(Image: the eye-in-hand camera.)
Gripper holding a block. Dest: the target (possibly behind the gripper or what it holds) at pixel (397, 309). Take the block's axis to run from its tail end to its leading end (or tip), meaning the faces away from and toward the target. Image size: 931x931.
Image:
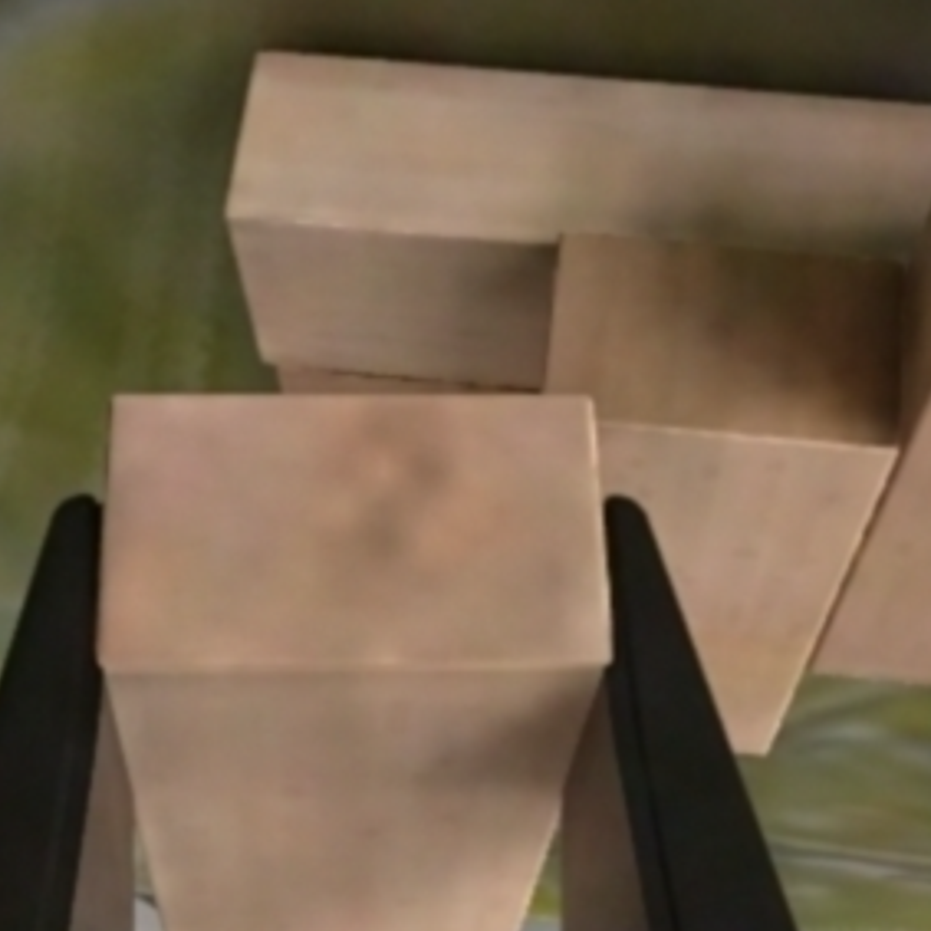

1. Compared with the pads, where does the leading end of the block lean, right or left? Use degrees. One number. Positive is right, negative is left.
0
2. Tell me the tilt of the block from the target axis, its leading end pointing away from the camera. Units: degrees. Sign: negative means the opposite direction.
5
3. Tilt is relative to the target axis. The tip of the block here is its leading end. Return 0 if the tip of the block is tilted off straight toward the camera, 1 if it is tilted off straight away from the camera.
1
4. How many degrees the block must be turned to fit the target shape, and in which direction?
4° counterclockwise
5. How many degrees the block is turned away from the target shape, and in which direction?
4° clockwise
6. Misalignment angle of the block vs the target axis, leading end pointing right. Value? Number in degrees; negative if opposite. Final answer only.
-9
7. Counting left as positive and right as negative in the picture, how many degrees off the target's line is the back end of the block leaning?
-9°
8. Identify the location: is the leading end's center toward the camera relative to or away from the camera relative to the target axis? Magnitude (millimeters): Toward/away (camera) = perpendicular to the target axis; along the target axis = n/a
Toward, 9.9 mm
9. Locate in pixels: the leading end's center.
[342, 672]
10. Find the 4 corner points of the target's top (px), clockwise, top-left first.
[218, 211], [564, 243], [554, 394], [255, 364]
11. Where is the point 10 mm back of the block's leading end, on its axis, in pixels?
[343, 819]
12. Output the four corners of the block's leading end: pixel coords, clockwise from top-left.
[108, 391], [592, 391], [480, 839], [190, 843]
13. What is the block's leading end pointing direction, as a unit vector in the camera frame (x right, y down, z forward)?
[-0.03, -0.88, 0.48]
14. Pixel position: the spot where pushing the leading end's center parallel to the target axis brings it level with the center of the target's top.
[406, 246]
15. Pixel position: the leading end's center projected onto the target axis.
[337, 714]
